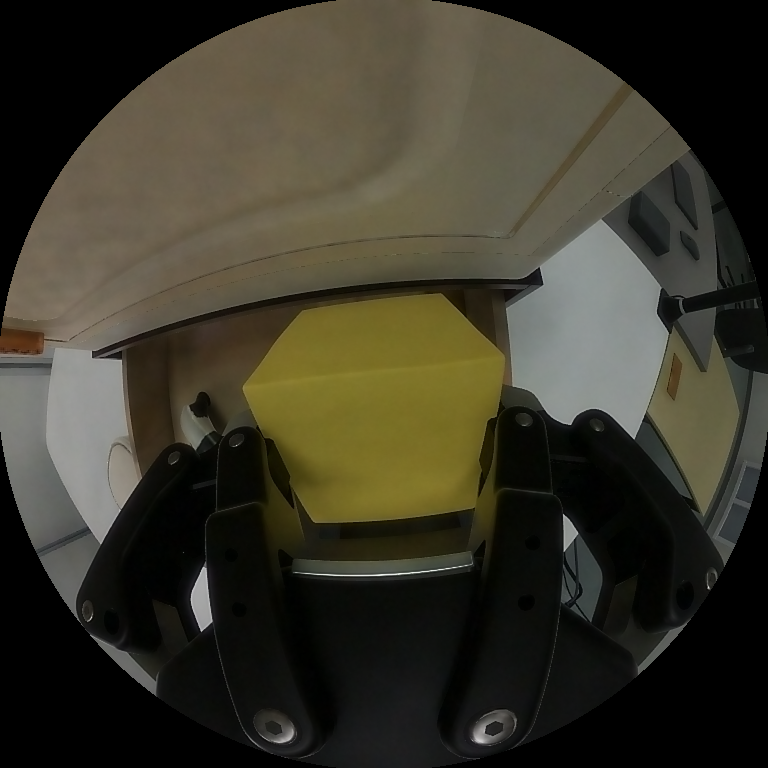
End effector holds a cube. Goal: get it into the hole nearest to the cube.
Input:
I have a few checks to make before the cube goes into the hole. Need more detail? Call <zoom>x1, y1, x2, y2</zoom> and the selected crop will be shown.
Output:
<zoom>250, 240, 580, 570</zoom>
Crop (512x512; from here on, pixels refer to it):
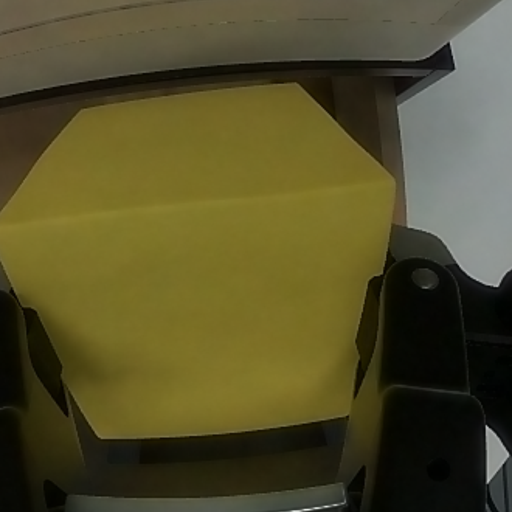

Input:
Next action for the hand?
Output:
Swing the cube's back end 7° to the far side, pivoting on its leading end. Then guide it straight in.

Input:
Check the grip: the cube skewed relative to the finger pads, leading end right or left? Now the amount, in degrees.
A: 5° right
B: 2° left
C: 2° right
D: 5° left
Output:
C

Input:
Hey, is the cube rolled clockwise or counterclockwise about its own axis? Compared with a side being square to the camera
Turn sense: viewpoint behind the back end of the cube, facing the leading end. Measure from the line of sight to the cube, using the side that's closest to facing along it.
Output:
clockwise
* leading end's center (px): (216, 340)
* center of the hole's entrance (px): (222, 370)
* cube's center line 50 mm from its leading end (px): (192, 176)
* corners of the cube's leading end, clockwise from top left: (125, 281), (299, 262), (349, 418), (97, 441)
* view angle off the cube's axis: 42°
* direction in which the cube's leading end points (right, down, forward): [0.11, 0.84, 0.53]

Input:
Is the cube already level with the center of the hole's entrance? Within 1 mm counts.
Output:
no
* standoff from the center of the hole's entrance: 12.0 mm
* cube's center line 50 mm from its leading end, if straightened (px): (192, 166)
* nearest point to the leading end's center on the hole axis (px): (218, 340)
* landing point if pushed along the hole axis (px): (220, 370)
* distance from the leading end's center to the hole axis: 0.5 mm
